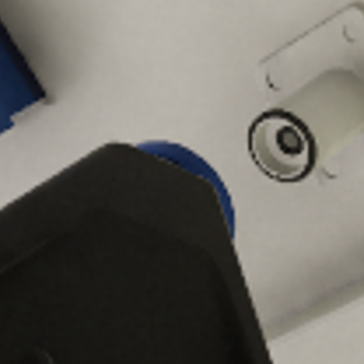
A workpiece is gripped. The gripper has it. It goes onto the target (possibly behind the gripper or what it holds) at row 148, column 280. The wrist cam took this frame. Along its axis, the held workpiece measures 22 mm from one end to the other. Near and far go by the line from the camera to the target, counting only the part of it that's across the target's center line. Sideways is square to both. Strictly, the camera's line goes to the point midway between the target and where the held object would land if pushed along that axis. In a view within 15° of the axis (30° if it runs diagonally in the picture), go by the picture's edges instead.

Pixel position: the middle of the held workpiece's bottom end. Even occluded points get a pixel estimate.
(170, 210)
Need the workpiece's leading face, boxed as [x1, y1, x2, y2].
[105, 138, 237, 279]
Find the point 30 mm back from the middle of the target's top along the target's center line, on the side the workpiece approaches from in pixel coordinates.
(127, 261)
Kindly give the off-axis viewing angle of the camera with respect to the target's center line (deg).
36°
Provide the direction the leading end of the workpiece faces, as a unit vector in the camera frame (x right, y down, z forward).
[0.40, -0.31, 0.86]
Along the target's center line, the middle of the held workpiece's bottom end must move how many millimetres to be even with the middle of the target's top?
20.8 mm
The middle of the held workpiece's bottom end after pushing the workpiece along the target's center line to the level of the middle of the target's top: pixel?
(272, 136)
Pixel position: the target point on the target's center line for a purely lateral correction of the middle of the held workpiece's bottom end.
(179, 223)
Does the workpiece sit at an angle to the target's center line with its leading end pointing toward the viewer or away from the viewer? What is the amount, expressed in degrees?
away, 5°
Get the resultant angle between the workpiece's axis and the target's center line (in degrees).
5°
